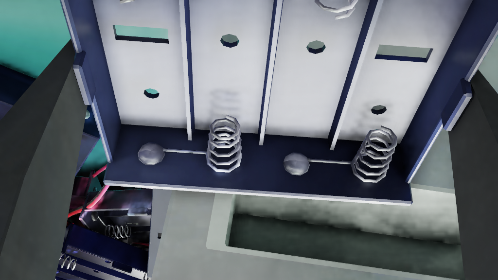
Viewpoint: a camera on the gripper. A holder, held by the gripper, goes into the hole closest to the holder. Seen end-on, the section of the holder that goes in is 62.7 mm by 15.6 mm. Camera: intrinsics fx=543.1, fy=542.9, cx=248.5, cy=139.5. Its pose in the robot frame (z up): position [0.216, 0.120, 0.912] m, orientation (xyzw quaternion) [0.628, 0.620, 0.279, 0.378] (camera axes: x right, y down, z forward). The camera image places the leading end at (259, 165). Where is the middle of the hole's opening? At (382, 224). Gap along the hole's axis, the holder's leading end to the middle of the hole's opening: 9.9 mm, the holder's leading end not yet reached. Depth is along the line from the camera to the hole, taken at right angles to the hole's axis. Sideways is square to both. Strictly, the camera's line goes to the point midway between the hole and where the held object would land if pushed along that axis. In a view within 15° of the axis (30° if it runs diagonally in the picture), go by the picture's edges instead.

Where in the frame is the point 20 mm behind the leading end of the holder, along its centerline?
(267, 107)
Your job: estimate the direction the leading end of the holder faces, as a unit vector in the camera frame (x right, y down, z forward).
[-0.06, 0.57, 0.82]
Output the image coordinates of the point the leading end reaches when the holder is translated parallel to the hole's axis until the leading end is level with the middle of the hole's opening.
(256, 187)
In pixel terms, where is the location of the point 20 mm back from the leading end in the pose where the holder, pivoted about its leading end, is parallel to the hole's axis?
(268, 108)
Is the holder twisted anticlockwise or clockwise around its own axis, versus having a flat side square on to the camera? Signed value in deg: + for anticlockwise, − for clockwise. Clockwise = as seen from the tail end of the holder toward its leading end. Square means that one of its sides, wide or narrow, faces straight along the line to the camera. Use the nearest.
4
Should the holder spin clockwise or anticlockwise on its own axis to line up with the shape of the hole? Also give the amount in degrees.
clockwise, 4 degrees
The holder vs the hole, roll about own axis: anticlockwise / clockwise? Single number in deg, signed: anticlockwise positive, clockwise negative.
4
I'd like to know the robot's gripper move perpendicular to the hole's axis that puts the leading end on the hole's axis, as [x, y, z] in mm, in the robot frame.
[4.0, 28.6, 4.8]
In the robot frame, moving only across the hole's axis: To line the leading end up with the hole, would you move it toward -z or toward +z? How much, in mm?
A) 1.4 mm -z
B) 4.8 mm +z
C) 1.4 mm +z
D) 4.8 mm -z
B
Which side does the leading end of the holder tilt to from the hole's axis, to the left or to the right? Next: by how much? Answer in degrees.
right, 1 degree
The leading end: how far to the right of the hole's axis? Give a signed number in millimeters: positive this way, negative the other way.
-29.1
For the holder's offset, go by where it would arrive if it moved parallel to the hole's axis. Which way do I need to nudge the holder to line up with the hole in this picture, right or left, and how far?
Right, 29.1 mm
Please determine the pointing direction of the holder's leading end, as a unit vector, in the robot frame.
[0.99, -0.13, 0.01]
